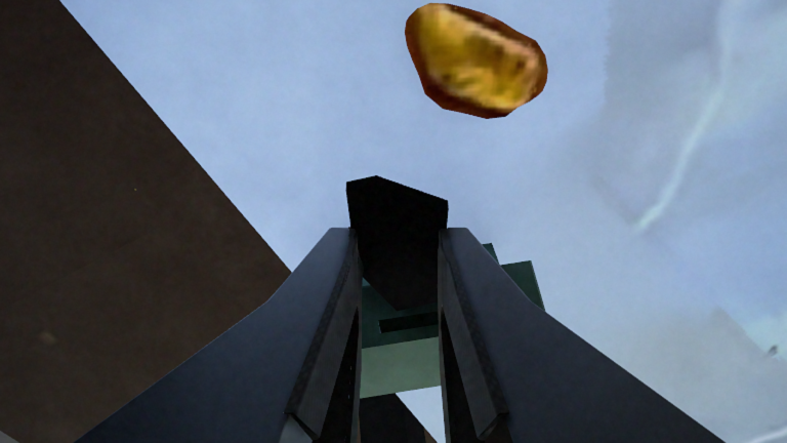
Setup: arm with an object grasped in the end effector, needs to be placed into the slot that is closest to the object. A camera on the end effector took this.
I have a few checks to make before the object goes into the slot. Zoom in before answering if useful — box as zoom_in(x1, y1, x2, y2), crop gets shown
zoom_in(280, 130, 500, 350)
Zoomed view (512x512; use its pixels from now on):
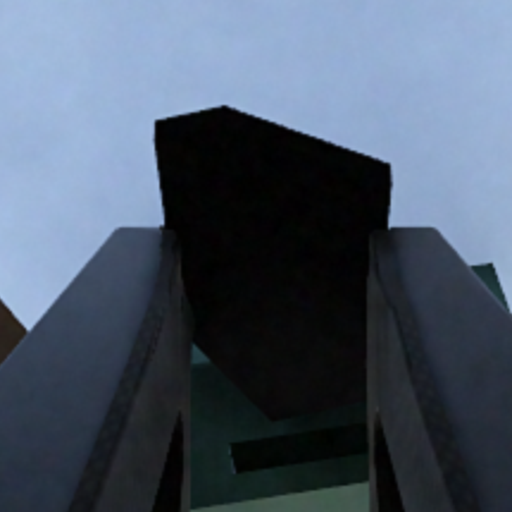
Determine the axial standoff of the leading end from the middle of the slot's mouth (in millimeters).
3.0
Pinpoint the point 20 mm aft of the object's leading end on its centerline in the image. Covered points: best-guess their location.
(268,270)
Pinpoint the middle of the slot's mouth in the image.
(328,443)
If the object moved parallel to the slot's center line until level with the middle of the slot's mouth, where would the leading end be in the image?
(305,425)
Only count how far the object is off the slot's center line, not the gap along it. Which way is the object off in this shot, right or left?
It's off to the left.
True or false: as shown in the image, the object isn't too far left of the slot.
False
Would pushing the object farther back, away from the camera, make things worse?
Yes
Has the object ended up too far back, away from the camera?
Yes
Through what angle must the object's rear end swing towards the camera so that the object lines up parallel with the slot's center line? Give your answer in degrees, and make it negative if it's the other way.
8.0
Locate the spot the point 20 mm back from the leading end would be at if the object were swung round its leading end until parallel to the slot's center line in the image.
(289,298)
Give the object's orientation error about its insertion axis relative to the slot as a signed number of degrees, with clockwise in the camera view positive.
6.6°
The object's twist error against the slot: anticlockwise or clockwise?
The twist error is clockwise.
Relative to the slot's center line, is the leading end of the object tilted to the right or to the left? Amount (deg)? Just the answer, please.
4.1 degrees right
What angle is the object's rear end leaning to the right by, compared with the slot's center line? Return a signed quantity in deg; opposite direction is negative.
-4.1
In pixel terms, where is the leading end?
(303,410)
